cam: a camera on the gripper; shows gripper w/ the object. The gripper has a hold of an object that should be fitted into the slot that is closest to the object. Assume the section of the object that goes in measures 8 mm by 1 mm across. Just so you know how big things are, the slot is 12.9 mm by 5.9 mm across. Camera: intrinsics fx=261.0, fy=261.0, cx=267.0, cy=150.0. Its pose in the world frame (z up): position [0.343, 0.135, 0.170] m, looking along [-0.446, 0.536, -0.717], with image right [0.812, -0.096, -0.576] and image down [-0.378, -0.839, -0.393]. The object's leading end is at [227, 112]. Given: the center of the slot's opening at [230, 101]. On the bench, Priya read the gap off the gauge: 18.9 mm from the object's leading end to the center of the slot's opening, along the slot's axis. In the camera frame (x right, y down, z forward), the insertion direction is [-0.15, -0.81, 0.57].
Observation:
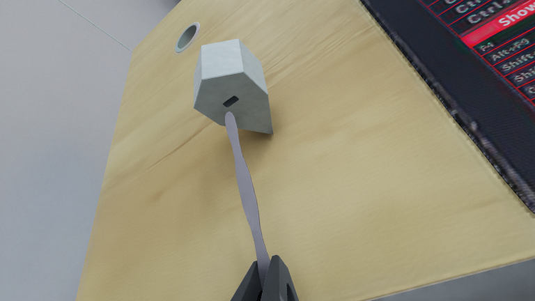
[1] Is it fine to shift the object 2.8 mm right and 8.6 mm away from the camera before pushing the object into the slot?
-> Not yet. Swing the object's back end 7 deg left and 9 deg toward the camera, pivoting on its leading end. Turn it 9 deg counterclockwise, as seen from its back end. Then make that move, and guide it straight in.

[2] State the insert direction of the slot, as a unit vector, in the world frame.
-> [-0.07, 1.00, 0.00]

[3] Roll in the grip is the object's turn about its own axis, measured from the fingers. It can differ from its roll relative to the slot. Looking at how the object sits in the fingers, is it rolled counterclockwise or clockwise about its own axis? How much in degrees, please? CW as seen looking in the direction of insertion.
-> Unclear from this view: somewhere between 25 deg clockwise and 6 deg counterclockwise. I'd look again from closer, or from another side.

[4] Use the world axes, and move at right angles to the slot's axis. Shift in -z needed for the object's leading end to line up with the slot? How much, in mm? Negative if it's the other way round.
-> 8.5

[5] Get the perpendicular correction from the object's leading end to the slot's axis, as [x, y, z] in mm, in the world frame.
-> [-3.1, -0.2, -8.5]

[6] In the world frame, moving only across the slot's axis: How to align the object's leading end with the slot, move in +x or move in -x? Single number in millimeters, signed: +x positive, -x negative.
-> -3.1
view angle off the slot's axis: 44 deg
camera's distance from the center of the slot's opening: 20.4 cm
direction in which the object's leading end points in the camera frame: [-0.26, -0.88, 0.41]
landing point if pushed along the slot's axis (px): [226, 93]
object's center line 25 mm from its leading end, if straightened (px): [230, 140]
